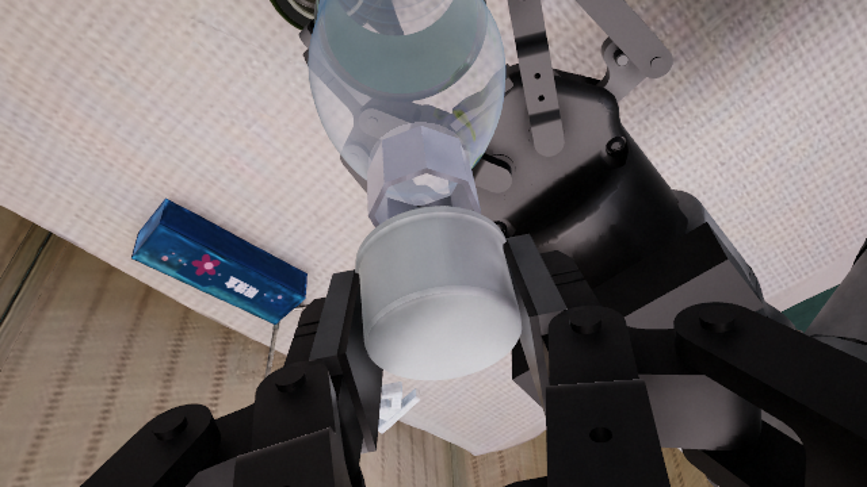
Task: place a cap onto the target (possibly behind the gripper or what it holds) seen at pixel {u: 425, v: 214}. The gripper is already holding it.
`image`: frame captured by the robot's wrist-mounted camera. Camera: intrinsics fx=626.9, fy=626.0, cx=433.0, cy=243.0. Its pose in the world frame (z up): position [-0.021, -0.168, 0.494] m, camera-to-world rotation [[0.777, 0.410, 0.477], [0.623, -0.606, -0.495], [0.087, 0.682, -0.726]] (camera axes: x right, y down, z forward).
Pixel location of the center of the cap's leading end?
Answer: (432, 260)
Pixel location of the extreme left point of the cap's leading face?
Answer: (356, 271)
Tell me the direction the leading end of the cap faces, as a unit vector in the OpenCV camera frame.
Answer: [-0.12, -0.73, 0.67]
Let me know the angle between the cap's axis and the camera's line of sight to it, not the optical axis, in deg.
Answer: 50 degrees
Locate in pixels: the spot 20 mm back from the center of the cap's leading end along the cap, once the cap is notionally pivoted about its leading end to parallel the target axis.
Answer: (440, 330)
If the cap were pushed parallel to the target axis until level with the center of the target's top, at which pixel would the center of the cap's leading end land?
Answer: (426, 216)
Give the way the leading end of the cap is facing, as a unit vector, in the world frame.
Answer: [-0.07, 0.04, -1.00]
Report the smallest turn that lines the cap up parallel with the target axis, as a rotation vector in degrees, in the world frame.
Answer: [-2, -4, 0]
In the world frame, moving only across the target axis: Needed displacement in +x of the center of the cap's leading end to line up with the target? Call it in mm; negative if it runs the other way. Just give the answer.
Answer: -0.6
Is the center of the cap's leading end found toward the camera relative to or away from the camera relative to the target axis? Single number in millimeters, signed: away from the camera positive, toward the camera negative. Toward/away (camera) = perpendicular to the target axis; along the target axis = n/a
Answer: 0.5
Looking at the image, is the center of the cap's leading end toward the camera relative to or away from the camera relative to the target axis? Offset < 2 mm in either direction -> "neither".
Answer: neither
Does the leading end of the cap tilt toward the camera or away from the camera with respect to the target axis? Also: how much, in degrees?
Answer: Toward, 5 degrees
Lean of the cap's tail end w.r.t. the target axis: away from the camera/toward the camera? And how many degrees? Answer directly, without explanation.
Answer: Away, 5 degrees
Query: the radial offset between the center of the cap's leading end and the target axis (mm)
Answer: 0.6 mm
